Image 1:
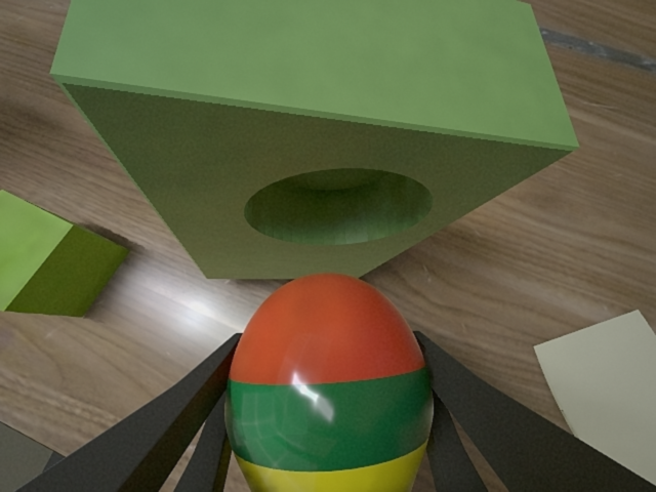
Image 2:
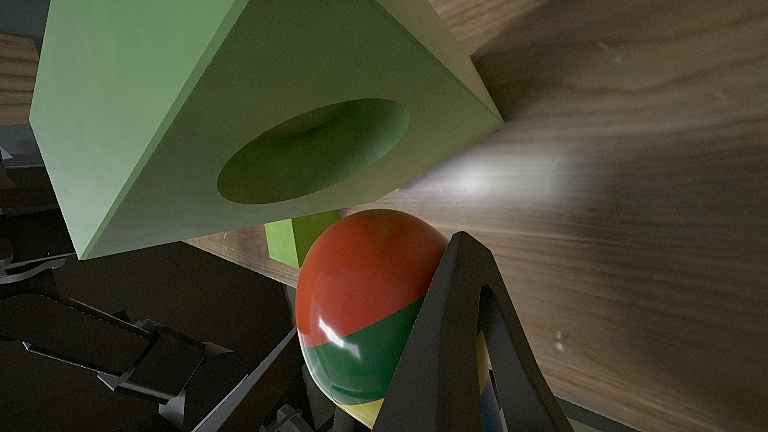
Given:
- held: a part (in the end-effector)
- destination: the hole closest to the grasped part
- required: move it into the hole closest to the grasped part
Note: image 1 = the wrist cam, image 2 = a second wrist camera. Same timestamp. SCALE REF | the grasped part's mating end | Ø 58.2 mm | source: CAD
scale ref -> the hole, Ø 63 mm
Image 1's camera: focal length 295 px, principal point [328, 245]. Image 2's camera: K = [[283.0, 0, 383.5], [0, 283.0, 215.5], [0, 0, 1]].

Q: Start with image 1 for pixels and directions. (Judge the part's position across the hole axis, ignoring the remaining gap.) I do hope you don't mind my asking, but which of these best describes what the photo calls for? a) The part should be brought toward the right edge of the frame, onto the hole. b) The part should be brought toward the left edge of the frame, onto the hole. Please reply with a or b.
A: a
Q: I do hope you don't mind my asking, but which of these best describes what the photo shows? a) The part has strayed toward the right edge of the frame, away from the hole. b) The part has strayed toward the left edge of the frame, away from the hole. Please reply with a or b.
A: b
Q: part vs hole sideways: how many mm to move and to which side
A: 6 mm, right
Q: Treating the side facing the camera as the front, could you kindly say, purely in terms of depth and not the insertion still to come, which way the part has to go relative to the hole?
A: Toward the front
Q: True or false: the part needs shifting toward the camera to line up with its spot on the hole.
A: True
